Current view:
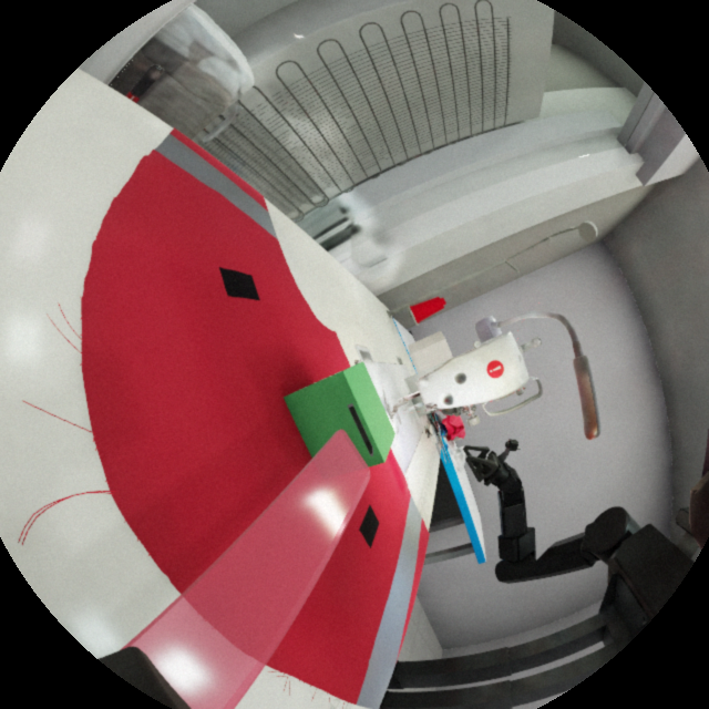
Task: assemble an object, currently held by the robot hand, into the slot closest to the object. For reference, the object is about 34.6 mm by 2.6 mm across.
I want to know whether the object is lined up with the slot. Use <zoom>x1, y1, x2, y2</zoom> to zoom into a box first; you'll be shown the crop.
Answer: <zoom>210, 320, 560, 670</zoom>
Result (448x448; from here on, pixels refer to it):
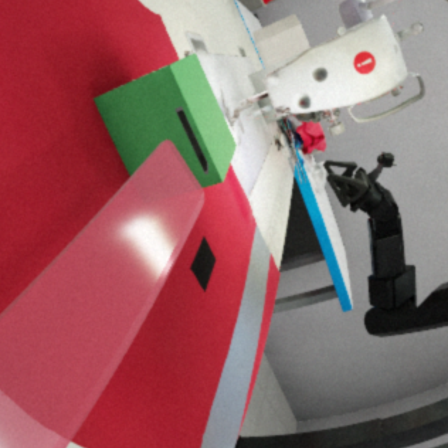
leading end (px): (187, 169)
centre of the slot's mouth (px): (193, 141)
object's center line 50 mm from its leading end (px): (141, 239)
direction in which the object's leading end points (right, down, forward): [0.30, -0.17, 0.94]
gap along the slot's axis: 28.5 mm
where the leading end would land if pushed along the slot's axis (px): (201, 146)
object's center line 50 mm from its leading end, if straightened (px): (145, 231)
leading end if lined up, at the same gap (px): (178, 163)

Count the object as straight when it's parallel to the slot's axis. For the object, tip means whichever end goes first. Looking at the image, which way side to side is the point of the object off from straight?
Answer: Right

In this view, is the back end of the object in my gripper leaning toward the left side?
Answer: Yes

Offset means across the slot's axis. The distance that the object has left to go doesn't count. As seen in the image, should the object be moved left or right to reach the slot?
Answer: Left

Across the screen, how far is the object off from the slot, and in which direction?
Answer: 4.1 mm to the right

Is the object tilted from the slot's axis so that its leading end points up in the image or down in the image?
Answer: up

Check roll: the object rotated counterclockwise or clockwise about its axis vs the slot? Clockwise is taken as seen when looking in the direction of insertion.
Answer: counterclockwise

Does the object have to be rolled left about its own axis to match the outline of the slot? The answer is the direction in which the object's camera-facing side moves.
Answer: no
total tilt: 5.0 degrees
